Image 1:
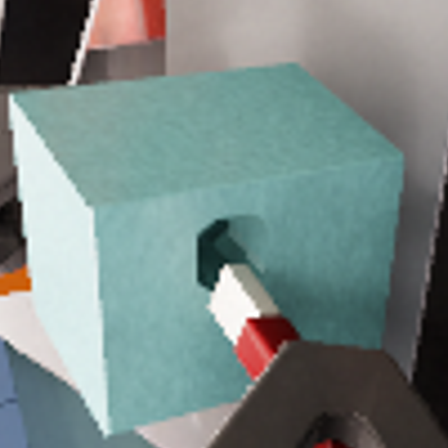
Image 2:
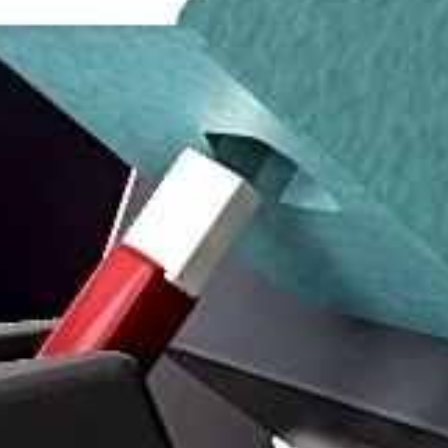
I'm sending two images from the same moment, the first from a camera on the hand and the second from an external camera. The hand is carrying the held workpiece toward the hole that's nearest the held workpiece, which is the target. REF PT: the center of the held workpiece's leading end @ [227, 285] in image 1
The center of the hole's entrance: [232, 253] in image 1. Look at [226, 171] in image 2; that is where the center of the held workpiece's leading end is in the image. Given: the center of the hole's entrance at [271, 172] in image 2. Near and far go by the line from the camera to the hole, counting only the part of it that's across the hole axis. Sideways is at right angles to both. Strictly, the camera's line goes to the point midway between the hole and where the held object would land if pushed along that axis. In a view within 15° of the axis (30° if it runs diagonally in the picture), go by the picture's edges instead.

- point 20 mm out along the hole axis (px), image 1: [296, 330]
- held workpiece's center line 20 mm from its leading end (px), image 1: [293, 381]
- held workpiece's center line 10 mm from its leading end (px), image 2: [159, 268]
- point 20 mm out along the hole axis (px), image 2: [147, 373]
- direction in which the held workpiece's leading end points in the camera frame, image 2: [0.56, -0.83, 0.02]
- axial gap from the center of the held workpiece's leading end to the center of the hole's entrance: 1 mm
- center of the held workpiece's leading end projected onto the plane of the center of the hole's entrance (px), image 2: [233, 159]
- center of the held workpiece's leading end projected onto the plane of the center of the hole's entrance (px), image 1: [223, 280]
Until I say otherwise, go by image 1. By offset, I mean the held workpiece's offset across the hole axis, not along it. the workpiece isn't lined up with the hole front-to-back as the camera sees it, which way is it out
back, away from the camera
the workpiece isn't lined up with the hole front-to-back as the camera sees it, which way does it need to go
forward, toward the camera
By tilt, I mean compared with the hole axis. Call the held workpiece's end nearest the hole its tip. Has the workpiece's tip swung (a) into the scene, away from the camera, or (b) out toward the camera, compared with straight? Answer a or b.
b
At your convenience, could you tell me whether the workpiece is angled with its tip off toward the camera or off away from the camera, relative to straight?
Toward
